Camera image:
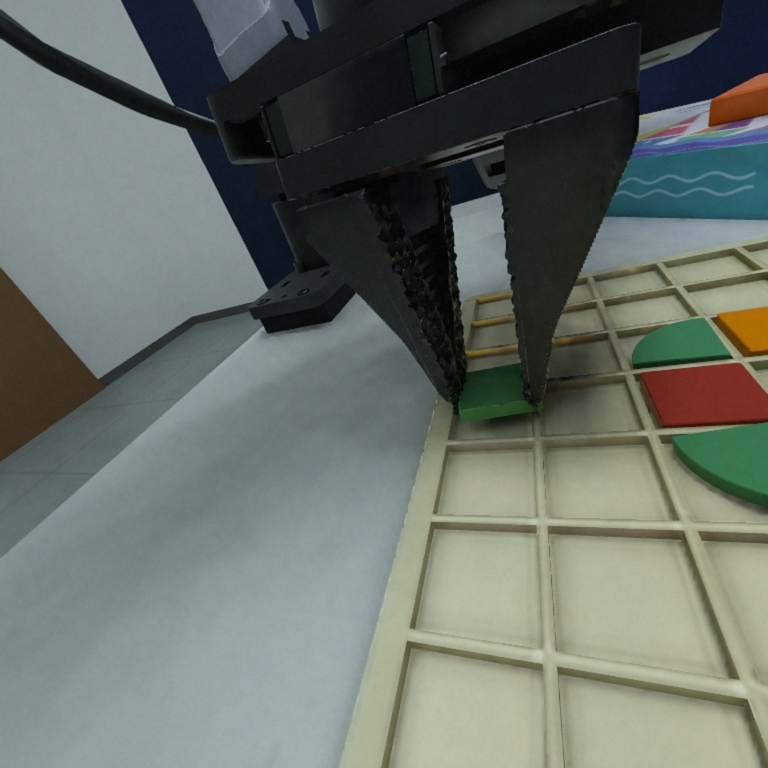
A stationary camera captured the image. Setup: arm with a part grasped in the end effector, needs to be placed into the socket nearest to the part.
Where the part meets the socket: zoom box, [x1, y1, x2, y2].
[380, 320, 540, 480]
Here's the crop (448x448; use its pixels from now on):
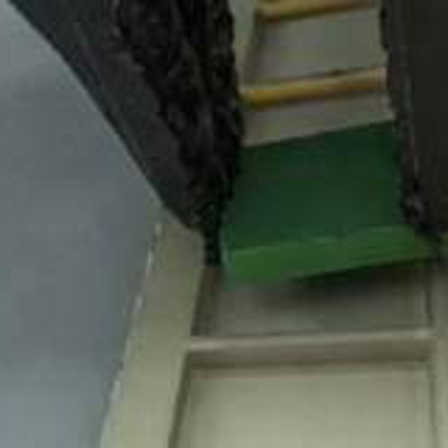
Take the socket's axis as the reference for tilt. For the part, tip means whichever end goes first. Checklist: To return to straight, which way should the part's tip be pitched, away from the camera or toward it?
The tip should be pitched 5° away from the camera.
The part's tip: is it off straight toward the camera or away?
Toward, by 5°.
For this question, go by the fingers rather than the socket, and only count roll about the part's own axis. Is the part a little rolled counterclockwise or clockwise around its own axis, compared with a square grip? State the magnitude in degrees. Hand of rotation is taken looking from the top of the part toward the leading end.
18° counterclockwise
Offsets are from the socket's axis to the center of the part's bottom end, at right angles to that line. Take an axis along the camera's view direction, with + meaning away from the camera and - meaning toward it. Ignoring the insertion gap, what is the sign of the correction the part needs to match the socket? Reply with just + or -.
-
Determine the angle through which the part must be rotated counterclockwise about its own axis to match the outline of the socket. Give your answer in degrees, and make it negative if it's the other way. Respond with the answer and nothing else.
-12
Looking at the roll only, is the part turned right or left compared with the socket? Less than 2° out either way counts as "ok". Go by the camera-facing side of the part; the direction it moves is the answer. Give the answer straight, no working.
right
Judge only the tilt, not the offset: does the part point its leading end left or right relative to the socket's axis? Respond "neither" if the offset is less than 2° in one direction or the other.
left
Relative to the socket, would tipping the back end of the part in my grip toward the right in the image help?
No
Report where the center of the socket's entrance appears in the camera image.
(309, 255)
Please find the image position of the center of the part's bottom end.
(322, 213)
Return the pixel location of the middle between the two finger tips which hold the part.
(322, 219)
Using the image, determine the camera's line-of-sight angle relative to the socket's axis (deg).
51
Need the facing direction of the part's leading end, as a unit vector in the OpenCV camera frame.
[0.26, 0.85, 0.45]
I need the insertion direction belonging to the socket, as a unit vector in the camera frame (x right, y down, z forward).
[0.32, 0.80, 0.50]
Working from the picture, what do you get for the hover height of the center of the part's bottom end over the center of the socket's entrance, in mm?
4
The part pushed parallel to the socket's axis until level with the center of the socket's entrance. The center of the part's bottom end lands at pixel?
(326, 235)
